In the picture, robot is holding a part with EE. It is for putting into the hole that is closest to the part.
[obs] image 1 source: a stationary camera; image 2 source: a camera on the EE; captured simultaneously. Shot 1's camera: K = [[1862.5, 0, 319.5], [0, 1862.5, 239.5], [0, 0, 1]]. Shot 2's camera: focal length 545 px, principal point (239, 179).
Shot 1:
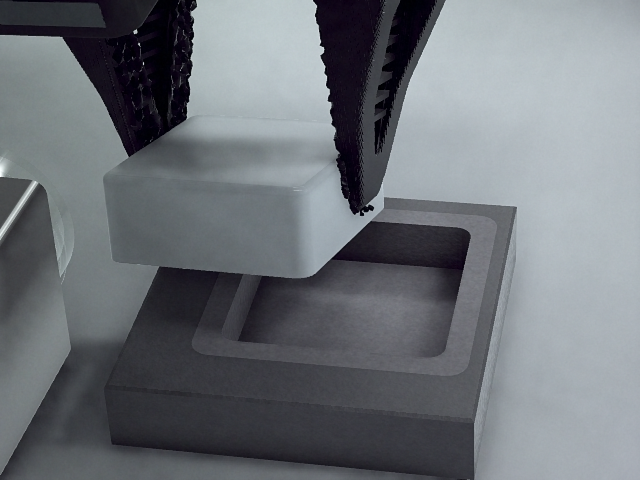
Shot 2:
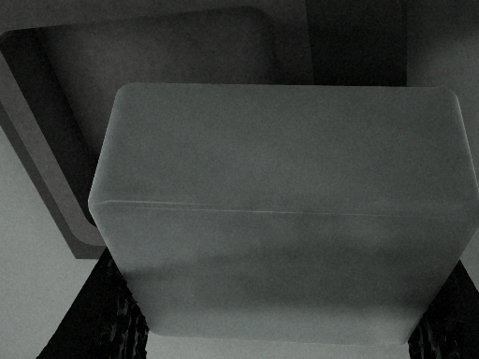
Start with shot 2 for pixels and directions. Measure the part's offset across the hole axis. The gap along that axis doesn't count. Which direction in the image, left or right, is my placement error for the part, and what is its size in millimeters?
Right, 28.2 mm

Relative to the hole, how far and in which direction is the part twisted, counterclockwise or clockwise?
It's twisted 10° clockwise.

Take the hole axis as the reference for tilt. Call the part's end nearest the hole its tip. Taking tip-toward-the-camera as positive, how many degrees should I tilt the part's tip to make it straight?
-11 degrees

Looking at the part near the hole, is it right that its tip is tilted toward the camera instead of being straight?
Yes

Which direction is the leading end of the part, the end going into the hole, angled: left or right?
left

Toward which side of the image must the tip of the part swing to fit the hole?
Right

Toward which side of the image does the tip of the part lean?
Left
